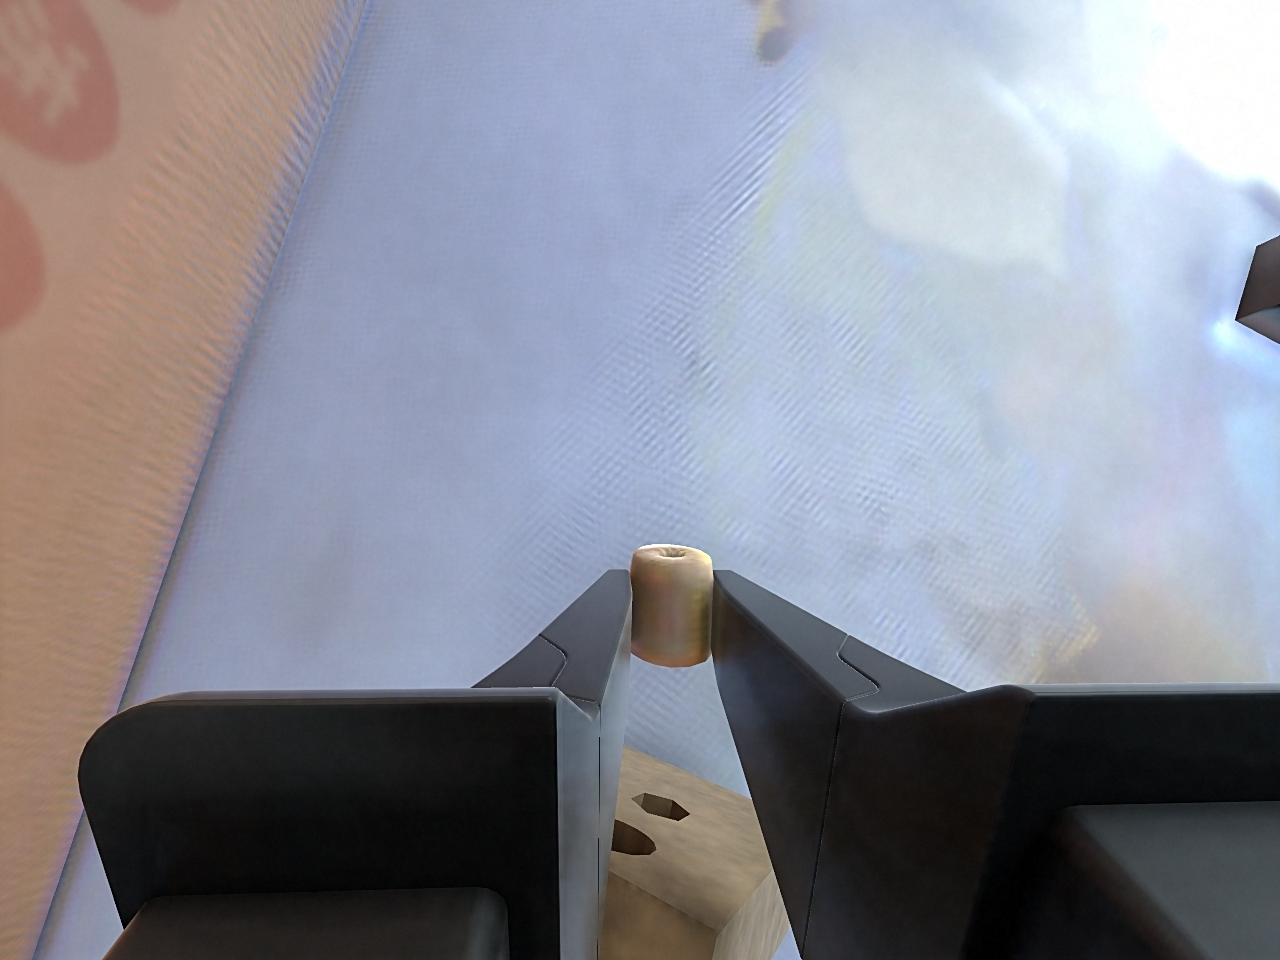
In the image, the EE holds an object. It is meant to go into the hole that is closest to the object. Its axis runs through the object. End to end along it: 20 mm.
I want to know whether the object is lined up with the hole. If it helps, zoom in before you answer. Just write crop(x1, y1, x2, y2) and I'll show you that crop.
crop(380, 510, 830, 960)
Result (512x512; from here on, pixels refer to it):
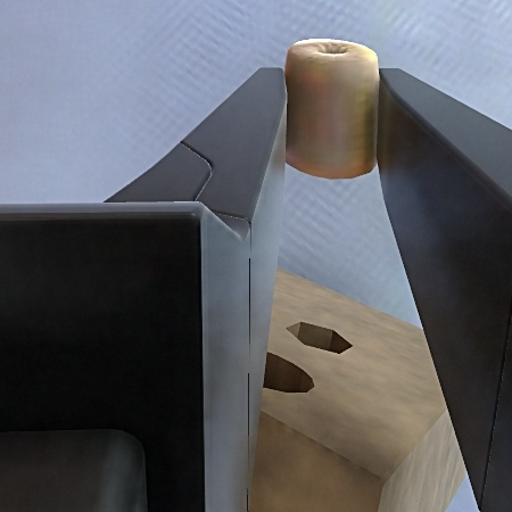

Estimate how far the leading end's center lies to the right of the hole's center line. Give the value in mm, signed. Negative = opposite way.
2.5

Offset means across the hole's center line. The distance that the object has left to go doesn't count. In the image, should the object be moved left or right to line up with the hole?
Left

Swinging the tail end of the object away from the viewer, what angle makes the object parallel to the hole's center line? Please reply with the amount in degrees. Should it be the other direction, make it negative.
25.9

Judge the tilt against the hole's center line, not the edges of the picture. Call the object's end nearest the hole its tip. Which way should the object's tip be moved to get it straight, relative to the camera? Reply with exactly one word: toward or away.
toward

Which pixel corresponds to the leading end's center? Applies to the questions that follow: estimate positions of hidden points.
(327, 159)

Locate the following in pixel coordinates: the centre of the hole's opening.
(261, 366)

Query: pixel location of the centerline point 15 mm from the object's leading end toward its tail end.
(330, 76)

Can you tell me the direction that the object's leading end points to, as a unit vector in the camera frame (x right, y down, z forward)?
[-0.03, 0.97, 0.26]

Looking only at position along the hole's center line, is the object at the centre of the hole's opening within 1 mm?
no

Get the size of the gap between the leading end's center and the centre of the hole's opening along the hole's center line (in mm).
33.1 mm

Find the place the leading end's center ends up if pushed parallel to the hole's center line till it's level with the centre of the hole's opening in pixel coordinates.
(276, 369)
